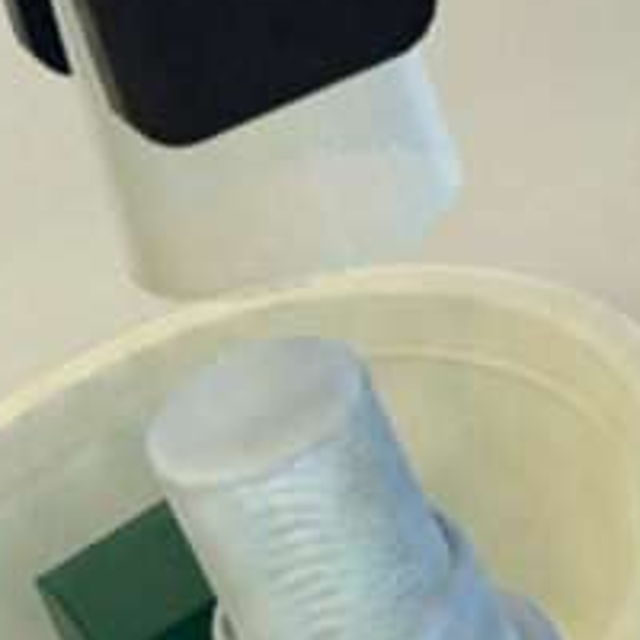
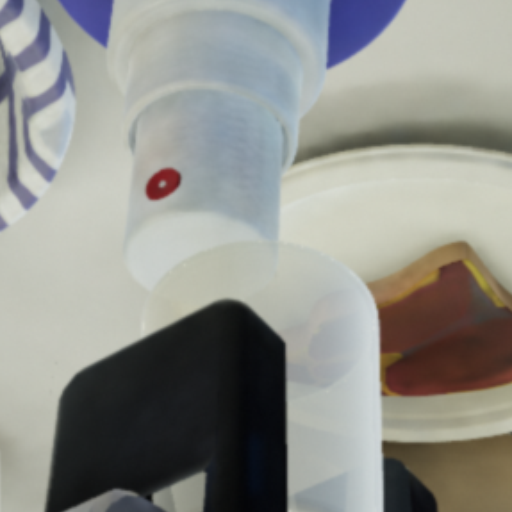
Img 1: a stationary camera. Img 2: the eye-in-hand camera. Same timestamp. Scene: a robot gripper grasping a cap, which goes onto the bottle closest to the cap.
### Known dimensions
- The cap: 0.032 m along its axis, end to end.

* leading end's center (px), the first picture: (293, 221)

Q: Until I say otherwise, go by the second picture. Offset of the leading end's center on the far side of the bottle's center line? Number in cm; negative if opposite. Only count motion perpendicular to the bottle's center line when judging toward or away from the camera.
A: -0.49

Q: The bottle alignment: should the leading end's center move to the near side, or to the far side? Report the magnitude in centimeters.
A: far side, 0.49 cm
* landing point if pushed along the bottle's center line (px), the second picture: (265, 239)
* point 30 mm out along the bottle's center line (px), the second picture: (176, 502)
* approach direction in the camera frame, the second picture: [0.06, -0.79, 0.61]
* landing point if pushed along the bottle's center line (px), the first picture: (353, 348)
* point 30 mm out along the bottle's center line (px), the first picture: (83, 65)
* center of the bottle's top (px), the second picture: (199, 262)
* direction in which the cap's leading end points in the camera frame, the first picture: [0.31, 0.88, 0.35]
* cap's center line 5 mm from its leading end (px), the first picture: (274, 158)
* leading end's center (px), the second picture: (259, 327)

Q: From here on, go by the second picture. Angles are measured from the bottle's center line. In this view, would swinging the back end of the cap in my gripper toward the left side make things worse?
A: No

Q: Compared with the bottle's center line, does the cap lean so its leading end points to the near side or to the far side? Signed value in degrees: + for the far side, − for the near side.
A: 10
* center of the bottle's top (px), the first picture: (251, 403)

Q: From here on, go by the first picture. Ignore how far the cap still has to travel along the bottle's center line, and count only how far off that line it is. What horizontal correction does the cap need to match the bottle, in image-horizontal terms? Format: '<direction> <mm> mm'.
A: left 8.5 mm

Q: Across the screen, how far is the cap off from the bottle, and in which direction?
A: 8.5 mm to the right
